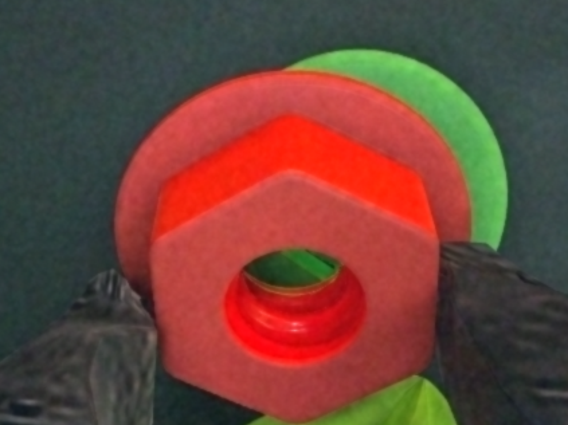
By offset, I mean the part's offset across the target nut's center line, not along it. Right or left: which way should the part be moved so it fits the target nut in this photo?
right
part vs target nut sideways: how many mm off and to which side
7.8 mm, left
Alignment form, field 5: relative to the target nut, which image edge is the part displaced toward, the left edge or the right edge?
Left edge
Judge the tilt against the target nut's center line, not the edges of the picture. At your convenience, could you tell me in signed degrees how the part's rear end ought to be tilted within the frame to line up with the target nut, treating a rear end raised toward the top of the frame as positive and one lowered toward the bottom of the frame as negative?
+21°
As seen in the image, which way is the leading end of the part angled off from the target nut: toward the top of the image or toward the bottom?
top
